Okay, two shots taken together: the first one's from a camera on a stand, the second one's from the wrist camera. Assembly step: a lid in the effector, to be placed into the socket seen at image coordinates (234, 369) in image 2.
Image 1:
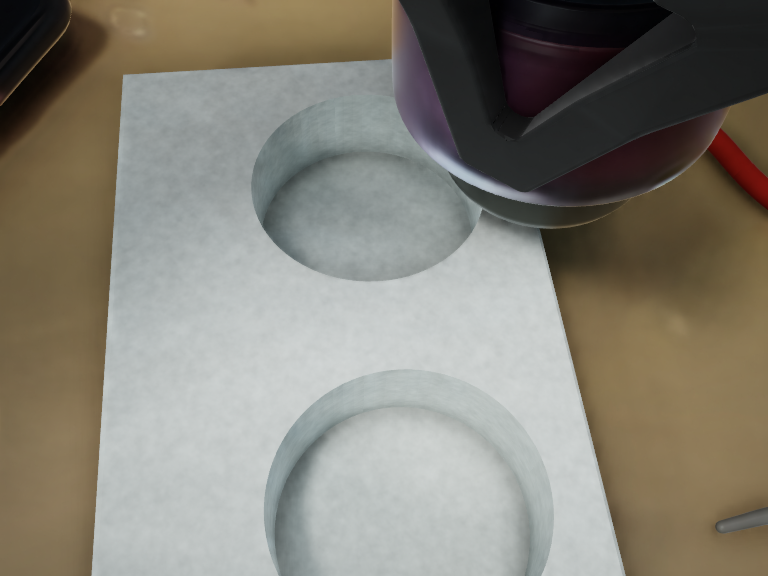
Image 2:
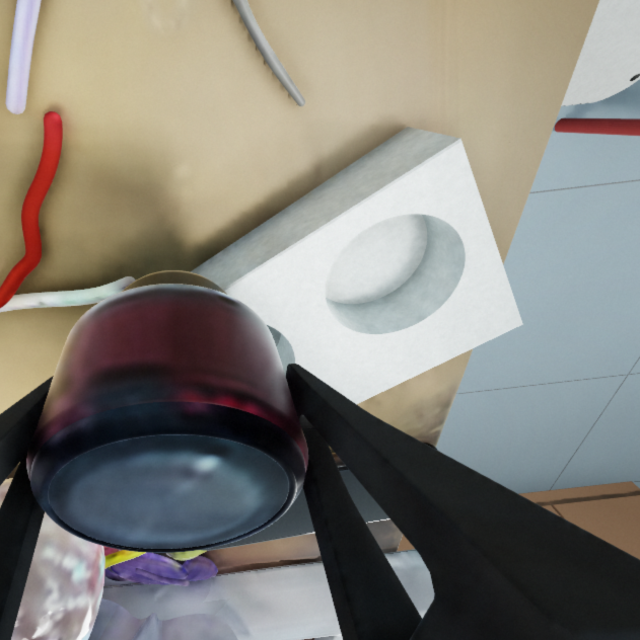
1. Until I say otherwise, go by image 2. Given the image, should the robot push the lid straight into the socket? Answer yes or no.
No. Swing the lid's back end 4° toward the camera, pivoting on its leading end. Shift the lid 22 mm right and 35 mm away from the camera. Then push it straight in.
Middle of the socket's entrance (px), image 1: (368, 181)
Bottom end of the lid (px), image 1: (542, 153)
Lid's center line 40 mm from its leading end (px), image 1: (572, 16)
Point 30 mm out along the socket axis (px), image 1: (371, 92)
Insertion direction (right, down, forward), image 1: [-0.03, 0.48, 0.88]
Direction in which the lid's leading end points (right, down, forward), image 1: [0.03, 0.52, 0.86]
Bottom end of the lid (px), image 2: (174, 317)
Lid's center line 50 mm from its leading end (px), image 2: (174, 440)
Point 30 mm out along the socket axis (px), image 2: (247, 428)
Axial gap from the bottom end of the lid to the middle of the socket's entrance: 4 mm
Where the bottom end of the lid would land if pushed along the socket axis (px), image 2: (174, 311)
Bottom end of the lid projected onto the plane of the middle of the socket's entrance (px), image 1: (539, 163)

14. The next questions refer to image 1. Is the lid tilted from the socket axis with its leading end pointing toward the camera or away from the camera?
Toward

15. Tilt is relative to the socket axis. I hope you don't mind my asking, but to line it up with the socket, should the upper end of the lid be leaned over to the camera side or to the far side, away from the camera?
Camera side

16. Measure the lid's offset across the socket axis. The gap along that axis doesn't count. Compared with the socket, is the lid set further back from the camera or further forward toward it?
Further back
